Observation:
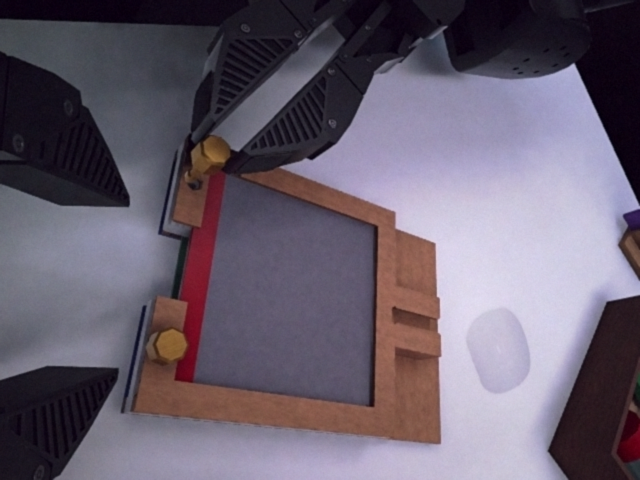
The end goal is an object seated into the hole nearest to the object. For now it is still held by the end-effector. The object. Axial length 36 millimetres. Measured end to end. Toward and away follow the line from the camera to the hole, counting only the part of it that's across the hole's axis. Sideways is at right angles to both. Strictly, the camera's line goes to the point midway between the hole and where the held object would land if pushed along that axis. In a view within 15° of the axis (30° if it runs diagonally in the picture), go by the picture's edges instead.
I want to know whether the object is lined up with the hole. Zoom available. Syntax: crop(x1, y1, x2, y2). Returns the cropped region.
crop(140, 120, 240, 220)
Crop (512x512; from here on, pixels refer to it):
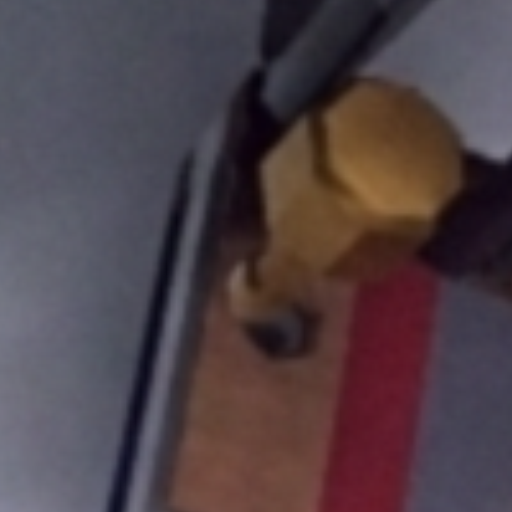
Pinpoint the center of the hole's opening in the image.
(278, 318)
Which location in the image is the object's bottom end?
(244, 308)
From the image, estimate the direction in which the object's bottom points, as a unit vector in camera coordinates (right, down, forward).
[-0.57, 0.29, 0.77]
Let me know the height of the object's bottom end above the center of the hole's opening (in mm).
6.5 mm
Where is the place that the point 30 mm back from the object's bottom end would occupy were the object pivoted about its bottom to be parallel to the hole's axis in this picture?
(358, 179)
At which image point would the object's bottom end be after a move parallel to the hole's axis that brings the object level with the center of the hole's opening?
(222, 333)
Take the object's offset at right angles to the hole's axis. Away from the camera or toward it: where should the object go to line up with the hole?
Away from it
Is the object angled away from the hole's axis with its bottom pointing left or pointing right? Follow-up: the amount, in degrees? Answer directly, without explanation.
Left, 1°
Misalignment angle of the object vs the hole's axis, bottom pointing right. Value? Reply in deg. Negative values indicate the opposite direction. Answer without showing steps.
-1
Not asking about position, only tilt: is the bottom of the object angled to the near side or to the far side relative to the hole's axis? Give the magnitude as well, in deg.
Near side, 1°
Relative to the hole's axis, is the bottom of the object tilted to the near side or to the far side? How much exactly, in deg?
Near side, 1°
